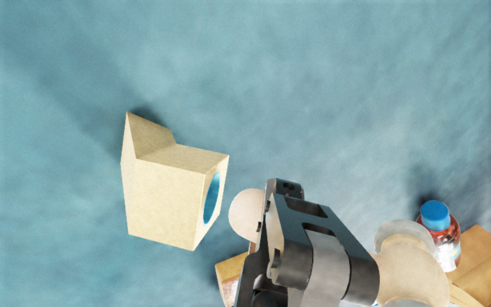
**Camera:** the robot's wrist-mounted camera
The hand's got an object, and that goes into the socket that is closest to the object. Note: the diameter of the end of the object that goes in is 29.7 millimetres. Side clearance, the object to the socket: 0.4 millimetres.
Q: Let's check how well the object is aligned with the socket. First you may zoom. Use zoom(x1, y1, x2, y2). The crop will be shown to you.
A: zoom(190, 150, 290, 250)
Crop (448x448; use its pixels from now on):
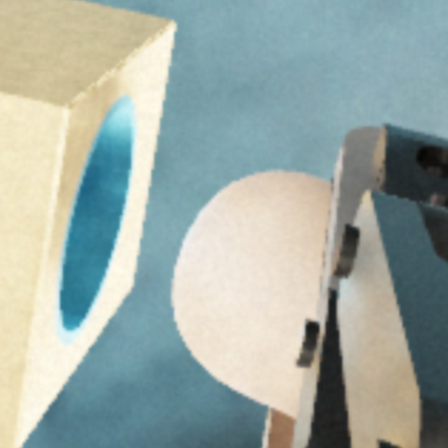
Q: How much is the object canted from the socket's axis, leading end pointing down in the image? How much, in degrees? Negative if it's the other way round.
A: -10
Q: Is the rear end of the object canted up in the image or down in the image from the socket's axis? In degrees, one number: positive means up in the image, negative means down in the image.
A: -10
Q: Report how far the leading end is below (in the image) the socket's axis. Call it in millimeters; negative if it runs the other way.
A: 0.2
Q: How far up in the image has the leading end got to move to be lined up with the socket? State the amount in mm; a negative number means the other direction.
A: 0.2
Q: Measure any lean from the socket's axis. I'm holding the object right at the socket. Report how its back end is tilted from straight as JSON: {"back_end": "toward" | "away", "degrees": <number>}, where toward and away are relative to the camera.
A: {"back_end": "toward", "degrees": 3}
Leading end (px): x=188, y=241
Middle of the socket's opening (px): x=98, y=218
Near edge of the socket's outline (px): x=73, y=212
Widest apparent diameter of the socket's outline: 230 px
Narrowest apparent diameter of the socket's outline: 49 px
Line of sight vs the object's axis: 79 degrees
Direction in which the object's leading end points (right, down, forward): [-0.91, -0.36, 0.22]
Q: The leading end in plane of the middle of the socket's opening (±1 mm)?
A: No
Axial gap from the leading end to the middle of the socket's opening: 12.3 mm
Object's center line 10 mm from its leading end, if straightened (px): x=259, y=258
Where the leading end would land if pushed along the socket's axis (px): x=102, y=221
